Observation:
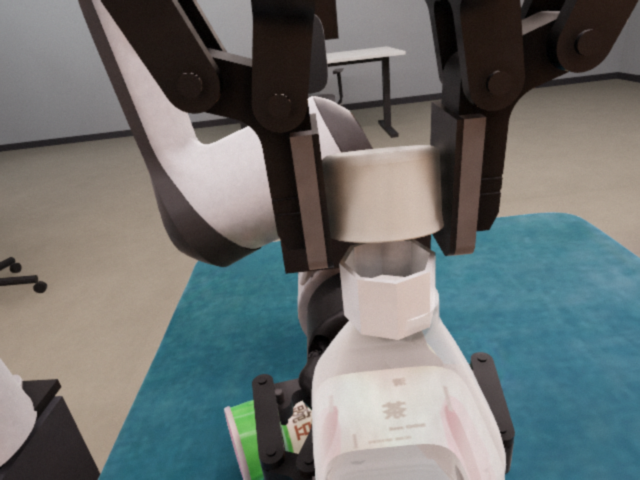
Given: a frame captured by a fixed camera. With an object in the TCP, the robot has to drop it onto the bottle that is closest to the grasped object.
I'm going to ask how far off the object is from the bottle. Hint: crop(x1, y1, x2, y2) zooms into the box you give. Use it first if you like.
crop(280, 110, 510, 340)
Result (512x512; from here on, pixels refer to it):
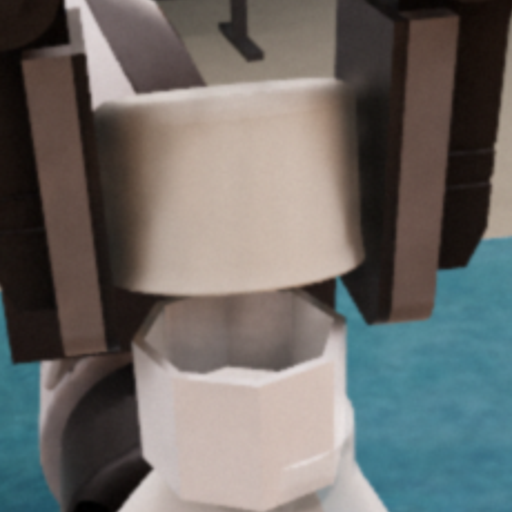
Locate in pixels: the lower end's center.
[231, 263]
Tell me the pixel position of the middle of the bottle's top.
[238, 328]
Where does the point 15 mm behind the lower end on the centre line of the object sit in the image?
[222, 143]
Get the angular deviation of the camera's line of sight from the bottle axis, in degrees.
60.7
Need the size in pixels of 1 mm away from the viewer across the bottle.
4.0
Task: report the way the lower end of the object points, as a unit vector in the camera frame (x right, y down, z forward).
[0.10, 0.97, 0.23]
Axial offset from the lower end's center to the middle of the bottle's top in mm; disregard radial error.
7 mm
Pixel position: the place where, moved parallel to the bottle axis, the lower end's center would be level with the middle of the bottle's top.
[233, 309]
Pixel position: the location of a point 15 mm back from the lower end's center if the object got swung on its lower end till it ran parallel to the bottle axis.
[226, 149]
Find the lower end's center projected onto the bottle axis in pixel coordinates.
[237, 281]
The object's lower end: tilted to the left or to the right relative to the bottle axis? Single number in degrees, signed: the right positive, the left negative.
+1.6
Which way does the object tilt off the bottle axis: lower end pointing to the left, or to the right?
right
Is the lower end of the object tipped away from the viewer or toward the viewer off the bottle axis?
toward
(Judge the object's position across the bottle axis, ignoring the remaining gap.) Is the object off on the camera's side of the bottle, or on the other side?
the other side
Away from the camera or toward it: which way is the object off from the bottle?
away
